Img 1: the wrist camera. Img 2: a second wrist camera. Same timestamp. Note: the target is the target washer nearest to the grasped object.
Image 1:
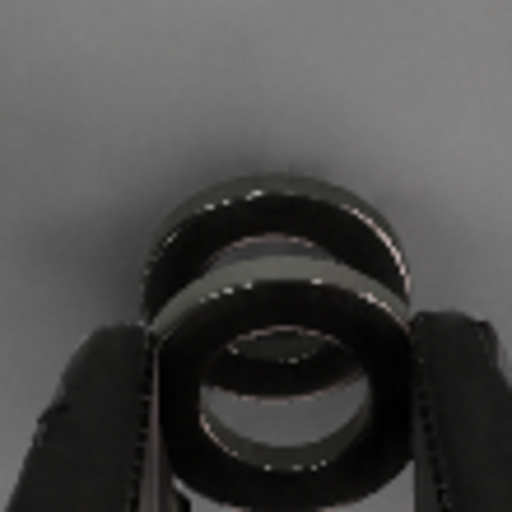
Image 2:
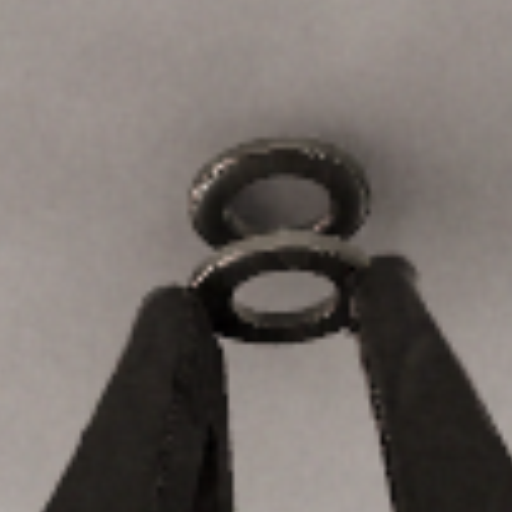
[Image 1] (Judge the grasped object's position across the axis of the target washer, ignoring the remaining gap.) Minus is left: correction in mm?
-1 mm

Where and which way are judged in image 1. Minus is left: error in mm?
1 mm

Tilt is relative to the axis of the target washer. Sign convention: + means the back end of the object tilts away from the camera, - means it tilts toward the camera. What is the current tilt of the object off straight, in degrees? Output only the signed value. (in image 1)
-3.0

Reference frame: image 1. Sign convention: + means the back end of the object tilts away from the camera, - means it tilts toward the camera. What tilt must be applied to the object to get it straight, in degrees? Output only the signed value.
+3.0

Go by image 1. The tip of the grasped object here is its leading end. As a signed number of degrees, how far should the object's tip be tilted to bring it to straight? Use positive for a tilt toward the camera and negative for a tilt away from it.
+3.0°

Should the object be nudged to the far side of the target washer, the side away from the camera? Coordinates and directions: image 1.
Yes

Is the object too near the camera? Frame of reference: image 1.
Yes
